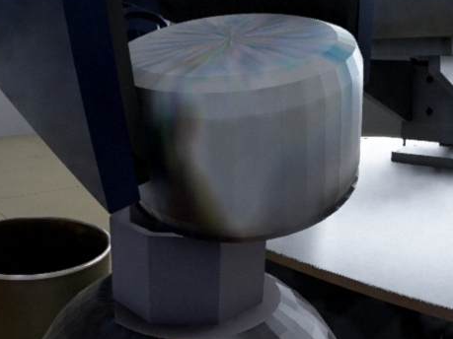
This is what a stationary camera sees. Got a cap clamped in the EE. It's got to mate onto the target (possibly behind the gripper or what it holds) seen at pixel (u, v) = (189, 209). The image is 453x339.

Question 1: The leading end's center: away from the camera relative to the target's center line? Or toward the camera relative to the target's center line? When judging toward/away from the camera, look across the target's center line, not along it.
toward

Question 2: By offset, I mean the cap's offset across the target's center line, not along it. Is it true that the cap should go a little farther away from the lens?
Yes

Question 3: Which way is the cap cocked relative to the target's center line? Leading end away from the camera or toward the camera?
away

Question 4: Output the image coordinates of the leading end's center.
(242, 166)

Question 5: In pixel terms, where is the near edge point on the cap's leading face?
(255, 242)

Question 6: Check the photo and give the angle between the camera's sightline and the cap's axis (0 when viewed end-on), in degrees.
58

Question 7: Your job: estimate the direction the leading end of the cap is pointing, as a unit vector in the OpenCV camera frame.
[0.12, 0.93, 0.35]

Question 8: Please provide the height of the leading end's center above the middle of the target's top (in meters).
0.0098

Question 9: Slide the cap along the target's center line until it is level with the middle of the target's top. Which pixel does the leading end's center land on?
(241, 232)

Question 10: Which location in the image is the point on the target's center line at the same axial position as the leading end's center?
(189, 152)
